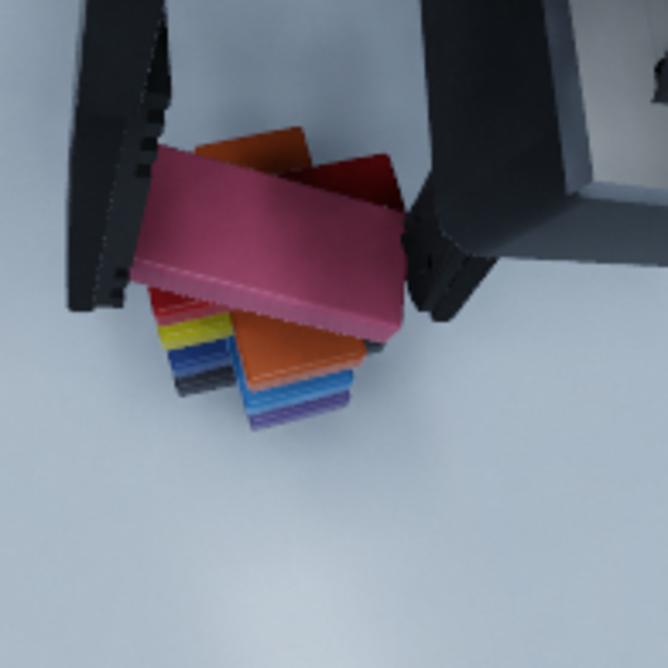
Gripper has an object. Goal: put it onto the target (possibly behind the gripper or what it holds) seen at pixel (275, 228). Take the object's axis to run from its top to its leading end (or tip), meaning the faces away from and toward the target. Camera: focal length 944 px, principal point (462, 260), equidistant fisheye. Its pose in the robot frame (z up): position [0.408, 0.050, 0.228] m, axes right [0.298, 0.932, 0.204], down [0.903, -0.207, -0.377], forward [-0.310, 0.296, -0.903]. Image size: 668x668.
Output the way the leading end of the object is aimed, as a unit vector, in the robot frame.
[0.02, -0.26, -0.97]
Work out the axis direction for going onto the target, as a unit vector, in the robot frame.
[0.00, 0.00, -1.00]
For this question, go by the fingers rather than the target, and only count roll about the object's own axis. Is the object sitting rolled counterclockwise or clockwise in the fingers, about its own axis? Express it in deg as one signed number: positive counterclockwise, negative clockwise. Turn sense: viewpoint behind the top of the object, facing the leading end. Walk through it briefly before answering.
Across its leading end, its midline runs from (113, 215) to (391, 287)
Square in the fingers, that would run from (109, 245) to (390, 259)
So it's rolled about 13° clockwise
Final answer: -13
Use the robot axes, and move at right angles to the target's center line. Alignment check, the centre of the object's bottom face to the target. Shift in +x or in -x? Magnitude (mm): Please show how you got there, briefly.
Move right ≈ 2.9 mm, along [0.26, 0.97, 0.00]
Move away from the camera ≈ 7.4 mm, along [-0.97, 0.26, 0.00]
x: 2.9 × 0.26 + 7.4 × -0.97 = -6.4 mm
Final answer: 6.4 mm -x
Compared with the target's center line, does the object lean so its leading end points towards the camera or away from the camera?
towards
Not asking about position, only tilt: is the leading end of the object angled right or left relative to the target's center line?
left
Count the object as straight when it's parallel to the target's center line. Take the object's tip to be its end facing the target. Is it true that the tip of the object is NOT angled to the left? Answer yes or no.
no
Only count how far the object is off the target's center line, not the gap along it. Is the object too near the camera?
Yes
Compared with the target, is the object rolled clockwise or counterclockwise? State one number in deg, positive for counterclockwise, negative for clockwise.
-22
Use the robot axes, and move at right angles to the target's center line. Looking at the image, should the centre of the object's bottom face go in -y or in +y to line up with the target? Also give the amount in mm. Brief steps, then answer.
Move right ≈ 2.9 mm, along [0.26, 0.97, 0.00]
Move away from the camera ≈ 7.4 mm, along [-0.97, 0.26, 0.00]
y: 2.9 × 0.97 + 7.4 × 0.26 = 4.7 mm
Final answer: 4.7 mm +y
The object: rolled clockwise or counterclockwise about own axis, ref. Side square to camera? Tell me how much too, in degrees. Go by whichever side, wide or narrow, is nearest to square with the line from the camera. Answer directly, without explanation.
18° counterclockwise
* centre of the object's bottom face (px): (255, 252)
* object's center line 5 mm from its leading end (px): (264, 237)
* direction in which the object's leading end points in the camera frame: [-0.43, 0.43, 0.79]
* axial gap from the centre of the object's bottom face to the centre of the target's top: 7.6 mm
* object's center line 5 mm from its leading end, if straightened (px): (255, 239)
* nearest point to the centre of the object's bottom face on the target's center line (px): (276, 207)
